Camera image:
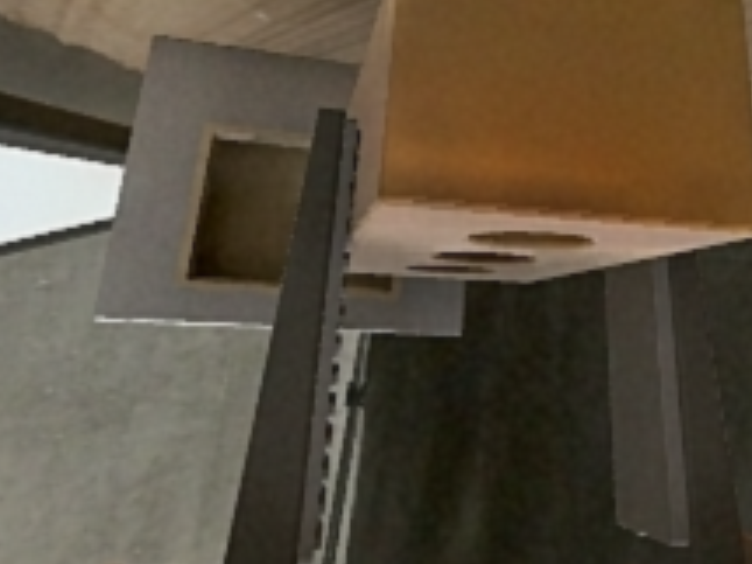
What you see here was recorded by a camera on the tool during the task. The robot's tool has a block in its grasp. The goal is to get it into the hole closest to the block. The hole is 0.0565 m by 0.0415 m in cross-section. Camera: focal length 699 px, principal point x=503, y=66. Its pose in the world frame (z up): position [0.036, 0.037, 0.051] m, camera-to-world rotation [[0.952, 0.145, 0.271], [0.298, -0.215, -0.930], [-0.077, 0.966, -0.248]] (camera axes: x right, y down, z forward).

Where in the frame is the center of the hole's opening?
x=303, y=212
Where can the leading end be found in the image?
x=436, y=203
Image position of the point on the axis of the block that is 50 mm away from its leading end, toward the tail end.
x=487, y=161
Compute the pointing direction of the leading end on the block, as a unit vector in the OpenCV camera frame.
[-0.29, 0.34, 0.90]
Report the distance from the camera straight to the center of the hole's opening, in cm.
21.7 cm
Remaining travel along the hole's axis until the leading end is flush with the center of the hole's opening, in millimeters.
Unclear from nearly end-on: roughly 16 to 38 mm. A look from the side would settle it.
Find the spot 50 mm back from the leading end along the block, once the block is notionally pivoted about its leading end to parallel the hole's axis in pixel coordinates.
x=489, y=194
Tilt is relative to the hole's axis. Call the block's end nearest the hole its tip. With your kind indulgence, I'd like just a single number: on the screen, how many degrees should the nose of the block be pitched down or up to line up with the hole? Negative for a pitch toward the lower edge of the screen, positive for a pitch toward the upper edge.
+7°
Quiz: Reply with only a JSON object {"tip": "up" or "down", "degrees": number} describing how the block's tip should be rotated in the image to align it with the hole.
{"tip": "up", "degrees": 7}
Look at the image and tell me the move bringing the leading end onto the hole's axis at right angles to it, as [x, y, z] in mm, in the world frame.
[-32.3, 0.0, 4.6]
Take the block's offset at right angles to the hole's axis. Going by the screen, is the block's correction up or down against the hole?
The correction is down on the screen.
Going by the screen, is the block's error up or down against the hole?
The error is up on the screen.
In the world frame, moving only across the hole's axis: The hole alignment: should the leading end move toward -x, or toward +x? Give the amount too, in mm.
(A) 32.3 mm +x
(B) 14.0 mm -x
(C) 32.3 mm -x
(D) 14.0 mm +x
C
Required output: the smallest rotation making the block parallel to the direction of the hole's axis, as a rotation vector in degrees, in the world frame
[7, 0, -1]
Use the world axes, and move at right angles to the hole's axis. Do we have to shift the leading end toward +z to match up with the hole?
yes
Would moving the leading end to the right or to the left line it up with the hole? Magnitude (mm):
left, 32.5 mm
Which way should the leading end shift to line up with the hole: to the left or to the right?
left
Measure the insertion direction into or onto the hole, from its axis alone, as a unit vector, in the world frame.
[0.00, -1.00, 0.00]
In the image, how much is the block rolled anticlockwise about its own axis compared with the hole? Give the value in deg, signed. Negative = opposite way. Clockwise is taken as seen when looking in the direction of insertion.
1
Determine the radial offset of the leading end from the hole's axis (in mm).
32.6 mm
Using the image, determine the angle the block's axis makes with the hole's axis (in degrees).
7°
